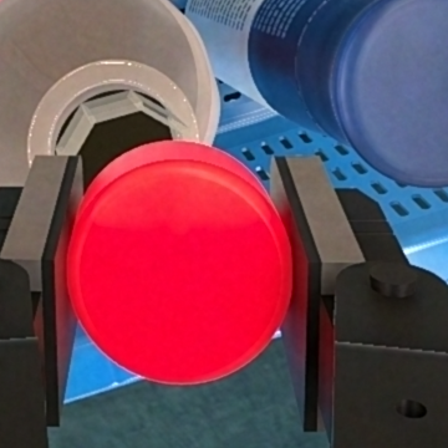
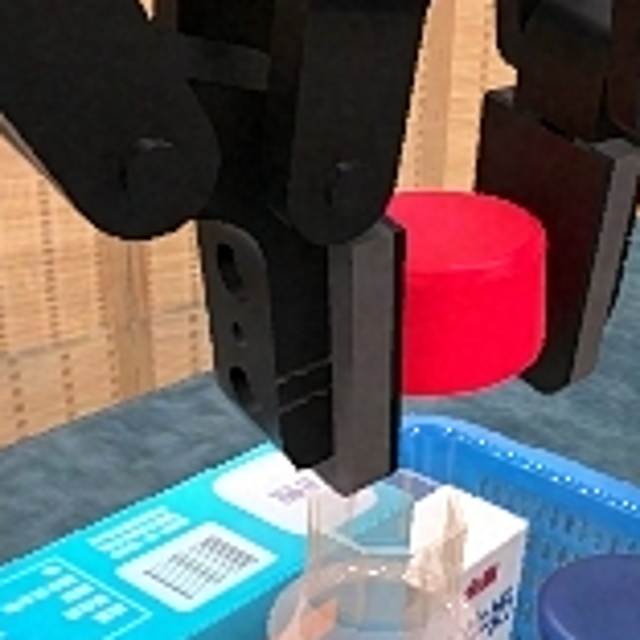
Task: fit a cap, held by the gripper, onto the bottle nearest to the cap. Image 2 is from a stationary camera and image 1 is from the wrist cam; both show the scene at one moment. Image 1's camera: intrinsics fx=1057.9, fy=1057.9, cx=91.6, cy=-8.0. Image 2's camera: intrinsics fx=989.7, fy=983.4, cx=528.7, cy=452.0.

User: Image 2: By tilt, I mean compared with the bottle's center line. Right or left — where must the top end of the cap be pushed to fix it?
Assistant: It must be pushed to the right.

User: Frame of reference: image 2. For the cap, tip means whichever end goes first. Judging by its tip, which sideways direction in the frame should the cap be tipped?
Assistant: Left

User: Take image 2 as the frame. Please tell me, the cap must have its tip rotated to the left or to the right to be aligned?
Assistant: To the left.

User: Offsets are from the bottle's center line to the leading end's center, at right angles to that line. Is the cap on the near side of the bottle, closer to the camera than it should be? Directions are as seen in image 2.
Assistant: Yes

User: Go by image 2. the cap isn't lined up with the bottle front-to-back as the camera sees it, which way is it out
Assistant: forward, toward the camera

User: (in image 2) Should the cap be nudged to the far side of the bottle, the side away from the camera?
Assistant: Yes

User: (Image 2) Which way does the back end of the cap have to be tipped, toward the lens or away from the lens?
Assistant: Away from the lens

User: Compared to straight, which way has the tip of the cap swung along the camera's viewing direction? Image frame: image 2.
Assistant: Away from the camera

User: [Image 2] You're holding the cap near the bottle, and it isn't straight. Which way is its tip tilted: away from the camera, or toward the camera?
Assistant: away

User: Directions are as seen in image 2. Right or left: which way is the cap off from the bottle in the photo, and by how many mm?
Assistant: Right, 3.8 mm

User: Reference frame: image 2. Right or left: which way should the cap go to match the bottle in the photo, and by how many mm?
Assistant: Left, 3.8 mm

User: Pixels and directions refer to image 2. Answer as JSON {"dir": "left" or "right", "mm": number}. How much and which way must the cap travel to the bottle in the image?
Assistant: {"dir": "left", "mm": 3.8}
